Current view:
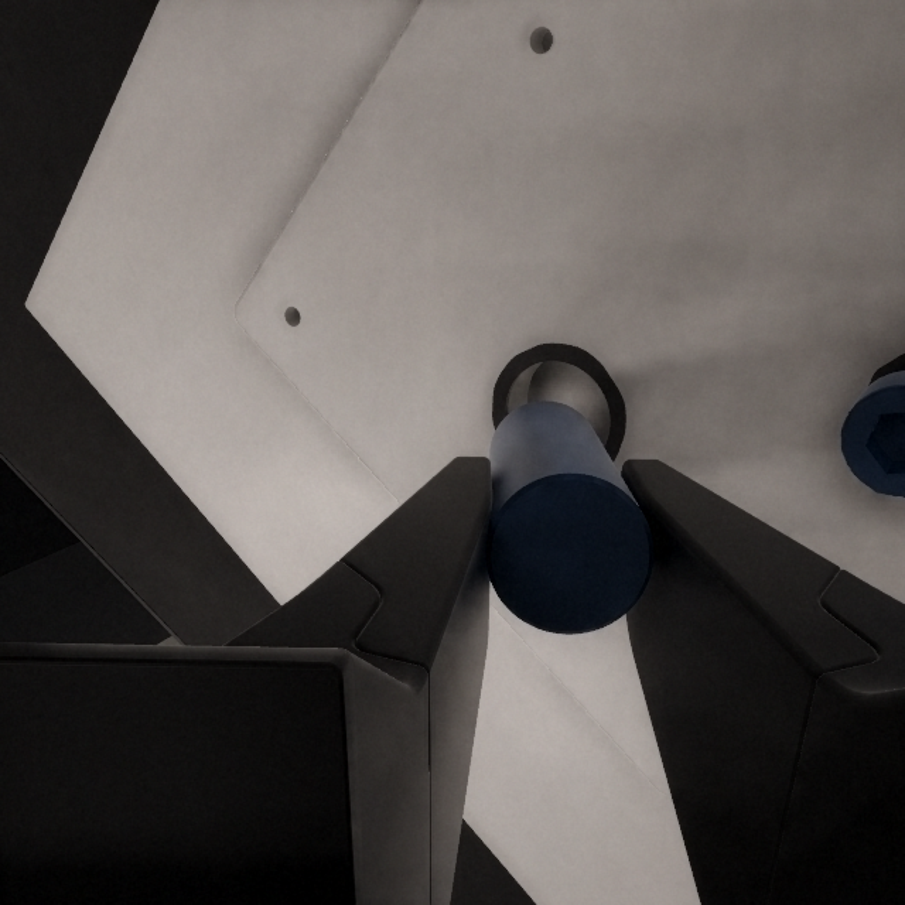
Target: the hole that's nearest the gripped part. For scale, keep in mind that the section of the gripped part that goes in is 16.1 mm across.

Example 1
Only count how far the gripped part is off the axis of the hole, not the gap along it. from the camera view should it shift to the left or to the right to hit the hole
to the left
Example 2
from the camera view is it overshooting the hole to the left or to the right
to the right
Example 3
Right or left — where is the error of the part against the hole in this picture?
Right
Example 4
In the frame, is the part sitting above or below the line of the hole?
Below
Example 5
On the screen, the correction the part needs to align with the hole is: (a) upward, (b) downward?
(a) upward
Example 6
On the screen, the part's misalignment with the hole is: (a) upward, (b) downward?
(b) downward
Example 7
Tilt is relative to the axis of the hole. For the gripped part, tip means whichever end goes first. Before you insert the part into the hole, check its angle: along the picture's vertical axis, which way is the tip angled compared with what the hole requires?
Down
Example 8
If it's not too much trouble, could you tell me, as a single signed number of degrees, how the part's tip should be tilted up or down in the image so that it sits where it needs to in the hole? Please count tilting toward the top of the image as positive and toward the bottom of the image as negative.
+8.0°
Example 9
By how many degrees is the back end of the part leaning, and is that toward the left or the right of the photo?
26.4°, toward the right.
